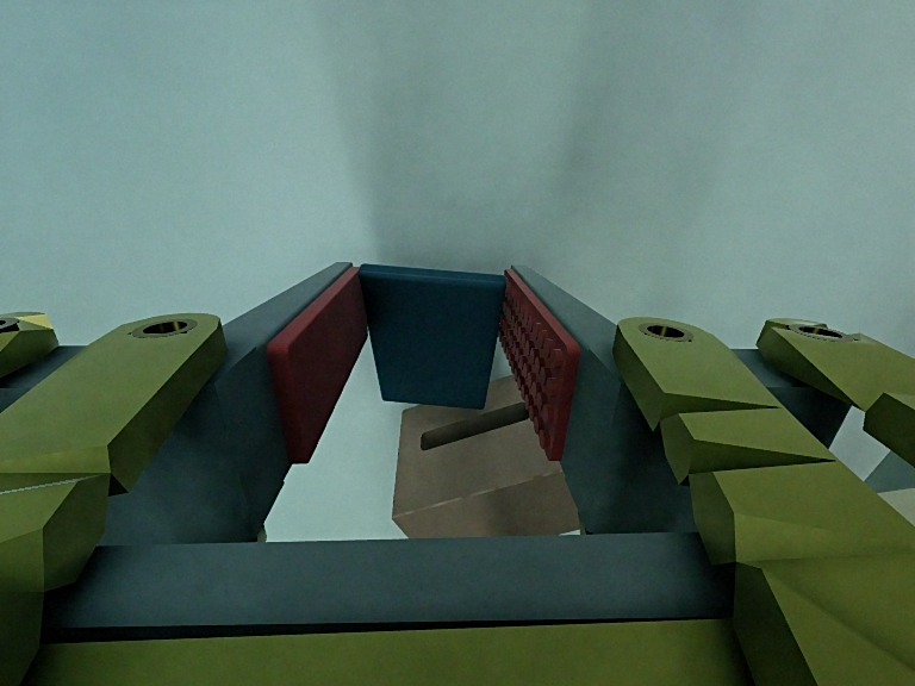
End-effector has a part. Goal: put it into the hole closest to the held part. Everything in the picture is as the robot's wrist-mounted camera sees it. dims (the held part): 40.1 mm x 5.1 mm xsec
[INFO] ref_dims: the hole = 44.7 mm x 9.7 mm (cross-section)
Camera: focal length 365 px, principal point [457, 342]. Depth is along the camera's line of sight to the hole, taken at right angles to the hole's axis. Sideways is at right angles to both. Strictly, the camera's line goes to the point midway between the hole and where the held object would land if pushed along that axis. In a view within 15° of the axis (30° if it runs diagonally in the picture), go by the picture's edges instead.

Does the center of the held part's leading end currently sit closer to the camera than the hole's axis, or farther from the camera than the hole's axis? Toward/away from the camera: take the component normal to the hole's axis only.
farther
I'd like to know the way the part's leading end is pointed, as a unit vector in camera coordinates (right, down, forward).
[-0.04, 0.67, 0.74]
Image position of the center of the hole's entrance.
[473, 426]
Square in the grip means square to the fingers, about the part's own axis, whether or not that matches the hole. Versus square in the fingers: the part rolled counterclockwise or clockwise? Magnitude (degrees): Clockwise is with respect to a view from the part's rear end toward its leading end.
clockwise, 6 degrees
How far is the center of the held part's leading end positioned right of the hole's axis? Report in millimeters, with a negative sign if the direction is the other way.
-9
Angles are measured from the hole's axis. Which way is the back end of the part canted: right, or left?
It's canted right.
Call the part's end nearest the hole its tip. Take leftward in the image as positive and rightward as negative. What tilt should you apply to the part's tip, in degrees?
-16°
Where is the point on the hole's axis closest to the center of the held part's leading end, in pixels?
[461, 403]
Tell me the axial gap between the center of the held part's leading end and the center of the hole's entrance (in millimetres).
13 mm
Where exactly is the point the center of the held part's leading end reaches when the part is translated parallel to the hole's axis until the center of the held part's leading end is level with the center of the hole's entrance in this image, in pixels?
[445, 422]
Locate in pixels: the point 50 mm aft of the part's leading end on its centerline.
[432, 306]
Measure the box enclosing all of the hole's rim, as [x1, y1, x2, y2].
[420, 400, 530, 452]
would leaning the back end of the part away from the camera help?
yes
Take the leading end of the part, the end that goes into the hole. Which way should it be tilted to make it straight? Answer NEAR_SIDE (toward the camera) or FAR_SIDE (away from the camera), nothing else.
NEAR_SIDE
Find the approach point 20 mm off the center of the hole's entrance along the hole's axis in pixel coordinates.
[454, 390]
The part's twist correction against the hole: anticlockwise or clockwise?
The twist correction is anticlockwise.
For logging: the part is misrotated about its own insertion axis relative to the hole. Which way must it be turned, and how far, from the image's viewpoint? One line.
counterclockwise 10 degrees
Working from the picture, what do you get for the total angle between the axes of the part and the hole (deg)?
27 degrees
